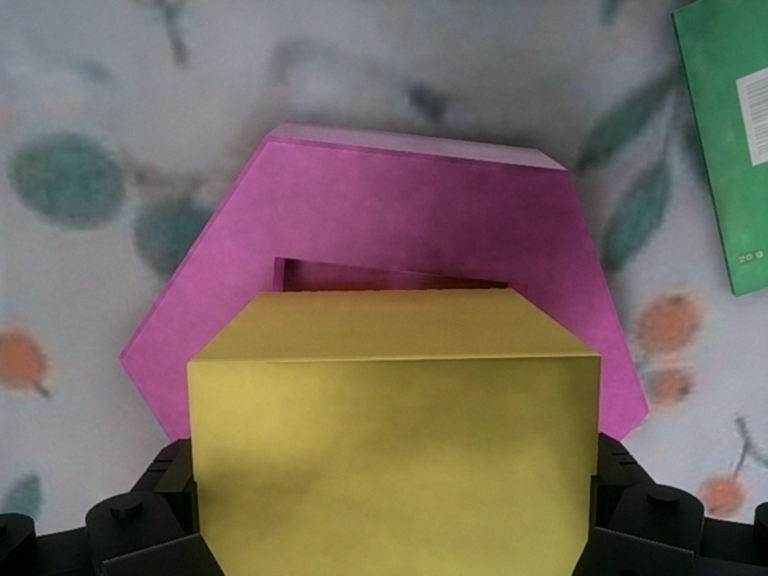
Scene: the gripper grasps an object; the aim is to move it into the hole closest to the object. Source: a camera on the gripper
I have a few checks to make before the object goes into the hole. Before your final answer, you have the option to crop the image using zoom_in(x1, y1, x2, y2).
zoom_in(170, 106, 640, 576)
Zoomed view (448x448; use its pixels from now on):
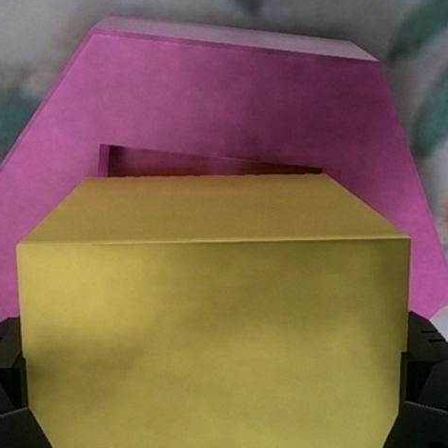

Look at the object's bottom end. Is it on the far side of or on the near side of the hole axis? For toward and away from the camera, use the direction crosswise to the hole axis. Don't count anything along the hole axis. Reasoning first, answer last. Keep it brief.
Leading end at (208, 294), hole at (207, 267)
Gap along the axis ≈ 9.4 mm
Pushed straight in, it lands at (208, 278)
Its miss has a component of 11.3 px to the far side
Scale that way ≈ 2.87 px/mm
Offset = 11.3 / 2.87 = 3.9 mm
=> far side

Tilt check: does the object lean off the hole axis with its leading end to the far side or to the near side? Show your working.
If it were straight, the object would be seen about 31° from end-on
It's seen about 20° from end-on
Its tail end leans 31 - 20 = 11° to the near side, so its leading end points to the far side
=> far side

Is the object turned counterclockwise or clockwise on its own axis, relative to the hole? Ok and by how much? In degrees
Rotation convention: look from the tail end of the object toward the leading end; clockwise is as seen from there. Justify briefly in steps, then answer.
Across its leading end, its midline runs from (90, 296) to (326, 292)
Matched to the hole, that would run from (91, 282) to (325, 307)
So it's rolled about 7° counterclockwise
=> counterclockwise, 7°
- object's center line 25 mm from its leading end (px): (210, 329)
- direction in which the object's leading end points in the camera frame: [-0.01, -0.16, 0.99]
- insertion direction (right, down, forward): [0.00, -0.35, 0.94]
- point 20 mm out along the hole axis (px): (208, 302)
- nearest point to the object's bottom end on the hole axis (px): (208, 283)
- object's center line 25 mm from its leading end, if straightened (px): (209, 346)
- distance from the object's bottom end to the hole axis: 3.9 mm
